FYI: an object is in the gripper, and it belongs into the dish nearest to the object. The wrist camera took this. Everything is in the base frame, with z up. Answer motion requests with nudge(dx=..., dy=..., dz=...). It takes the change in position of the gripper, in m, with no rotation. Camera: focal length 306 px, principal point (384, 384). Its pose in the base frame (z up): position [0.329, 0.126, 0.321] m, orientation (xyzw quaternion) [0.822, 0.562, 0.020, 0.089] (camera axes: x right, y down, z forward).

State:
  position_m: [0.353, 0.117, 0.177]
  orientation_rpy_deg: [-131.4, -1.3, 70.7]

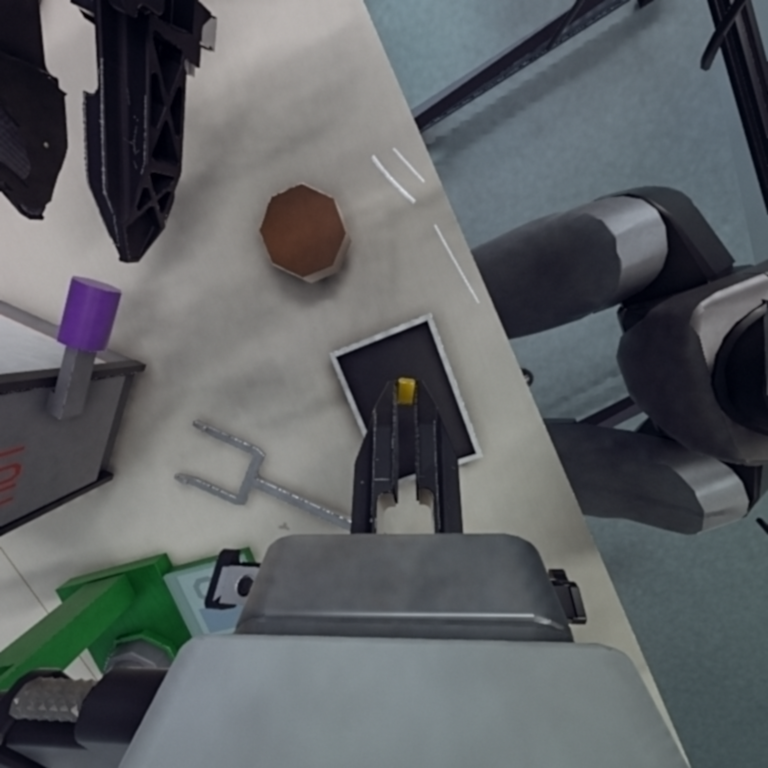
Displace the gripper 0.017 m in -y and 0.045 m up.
nudge(dx=0.000, dy=-0.017, dz=0.045)

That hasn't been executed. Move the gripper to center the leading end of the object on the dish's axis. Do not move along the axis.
nudge(dx=0.015, dy=-0.005, dz=0.000)
